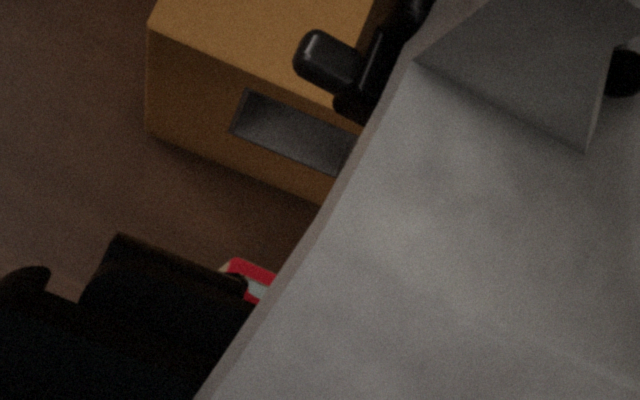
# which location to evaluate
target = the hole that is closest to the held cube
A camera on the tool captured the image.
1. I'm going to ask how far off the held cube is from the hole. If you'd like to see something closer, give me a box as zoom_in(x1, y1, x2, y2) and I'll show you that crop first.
zoom_in(100, 20, 450, 370)
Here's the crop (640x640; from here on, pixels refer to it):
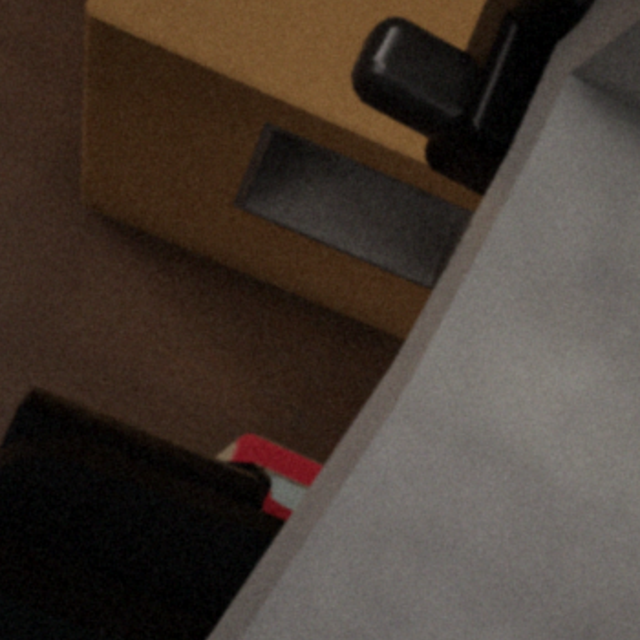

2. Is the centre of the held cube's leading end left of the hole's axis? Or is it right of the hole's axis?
Right

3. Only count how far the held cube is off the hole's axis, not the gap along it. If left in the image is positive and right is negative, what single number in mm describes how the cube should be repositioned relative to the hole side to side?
+7 mm

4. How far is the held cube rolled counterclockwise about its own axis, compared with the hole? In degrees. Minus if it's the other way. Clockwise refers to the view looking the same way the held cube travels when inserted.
-5.4

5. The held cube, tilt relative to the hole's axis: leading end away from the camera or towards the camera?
Away

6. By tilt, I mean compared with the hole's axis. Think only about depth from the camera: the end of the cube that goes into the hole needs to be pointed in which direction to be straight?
Toward the camera

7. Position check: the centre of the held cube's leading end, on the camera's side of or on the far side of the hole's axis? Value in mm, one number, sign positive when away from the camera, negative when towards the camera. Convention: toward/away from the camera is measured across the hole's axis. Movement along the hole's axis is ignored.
19

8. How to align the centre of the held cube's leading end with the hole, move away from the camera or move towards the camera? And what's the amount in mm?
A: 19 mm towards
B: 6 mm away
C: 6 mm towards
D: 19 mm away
A

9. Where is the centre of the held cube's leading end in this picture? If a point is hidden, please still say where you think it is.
(306, 490)

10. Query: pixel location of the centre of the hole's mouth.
(360, 216)

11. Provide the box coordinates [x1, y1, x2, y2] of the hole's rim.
[242, 129, 496, 286]

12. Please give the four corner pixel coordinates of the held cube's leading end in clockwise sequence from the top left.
(192, 470), (243, 427), (433, 513), (358, 543)

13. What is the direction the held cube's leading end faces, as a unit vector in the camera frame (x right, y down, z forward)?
[0.31, -0.86, 0.42]

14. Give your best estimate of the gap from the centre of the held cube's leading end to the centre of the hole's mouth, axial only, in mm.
37 mm

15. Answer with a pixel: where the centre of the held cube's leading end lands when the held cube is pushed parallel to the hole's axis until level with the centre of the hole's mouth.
(387, 273)
